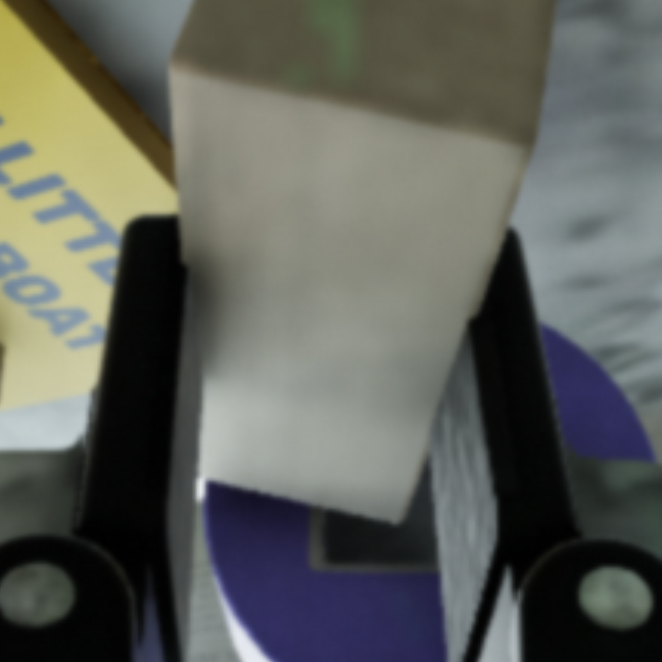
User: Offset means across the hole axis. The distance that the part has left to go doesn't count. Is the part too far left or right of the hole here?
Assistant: left

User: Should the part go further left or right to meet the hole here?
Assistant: right

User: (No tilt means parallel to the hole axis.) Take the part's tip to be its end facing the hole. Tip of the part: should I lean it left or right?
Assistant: Right.

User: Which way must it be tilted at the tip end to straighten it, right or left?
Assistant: right

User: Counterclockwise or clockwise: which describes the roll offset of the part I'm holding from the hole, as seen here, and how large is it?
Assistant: Clockwise, 12°.

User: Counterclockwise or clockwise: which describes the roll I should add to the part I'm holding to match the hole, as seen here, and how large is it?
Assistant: Counterclockwise, 12°.

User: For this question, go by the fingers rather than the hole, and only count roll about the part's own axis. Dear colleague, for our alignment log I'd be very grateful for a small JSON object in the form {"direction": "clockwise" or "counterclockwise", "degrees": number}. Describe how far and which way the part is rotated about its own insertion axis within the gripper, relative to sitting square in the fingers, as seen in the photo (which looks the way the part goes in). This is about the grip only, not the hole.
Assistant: {"direction": "clockwise", "degrees": 13}

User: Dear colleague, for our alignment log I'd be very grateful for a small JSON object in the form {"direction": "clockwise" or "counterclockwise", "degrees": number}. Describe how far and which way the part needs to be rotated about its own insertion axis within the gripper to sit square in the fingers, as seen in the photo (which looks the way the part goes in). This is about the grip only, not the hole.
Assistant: {"direction": "counterclockwise", "degrees": 13}

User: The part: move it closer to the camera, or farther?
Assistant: Closer

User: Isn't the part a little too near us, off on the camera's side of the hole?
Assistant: No
